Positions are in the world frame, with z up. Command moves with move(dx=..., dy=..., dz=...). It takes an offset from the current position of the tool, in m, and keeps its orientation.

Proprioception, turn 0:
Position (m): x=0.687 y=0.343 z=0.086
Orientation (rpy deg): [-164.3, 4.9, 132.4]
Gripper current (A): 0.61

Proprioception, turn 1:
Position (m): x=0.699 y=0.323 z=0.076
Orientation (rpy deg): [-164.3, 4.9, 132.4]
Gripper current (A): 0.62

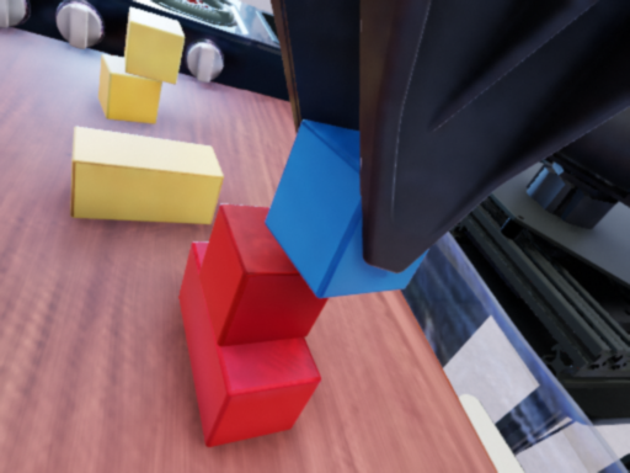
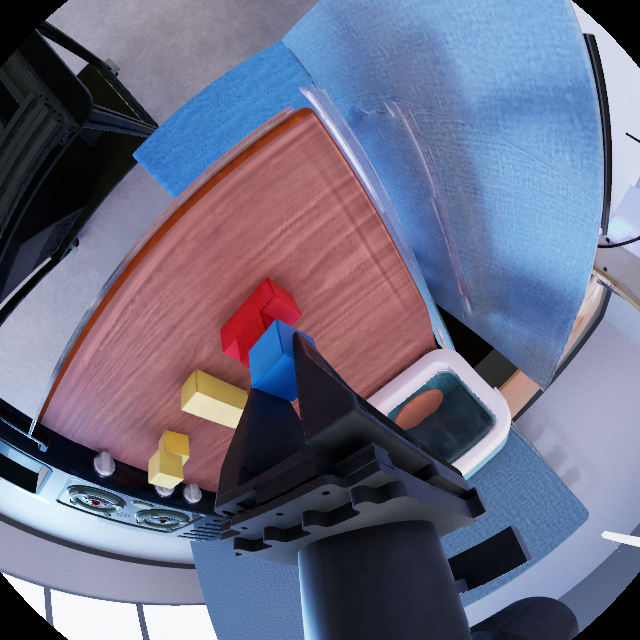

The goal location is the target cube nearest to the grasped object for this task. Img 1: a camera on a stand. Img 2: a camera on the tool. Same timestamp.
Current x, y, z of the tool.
x=0.699 y=0.323 z=0.076

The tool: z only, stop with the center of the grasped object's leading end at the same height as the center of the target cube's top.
move(dx=0.000, dy=0.000, dz=-0.007)

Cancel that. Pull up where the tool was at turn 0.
x=0.687 y=0.343 z=0.086

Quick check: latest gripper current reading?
0.62 A

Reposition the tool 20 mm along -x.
move(dx=-0.020, dy=0.000, dz=0.000)
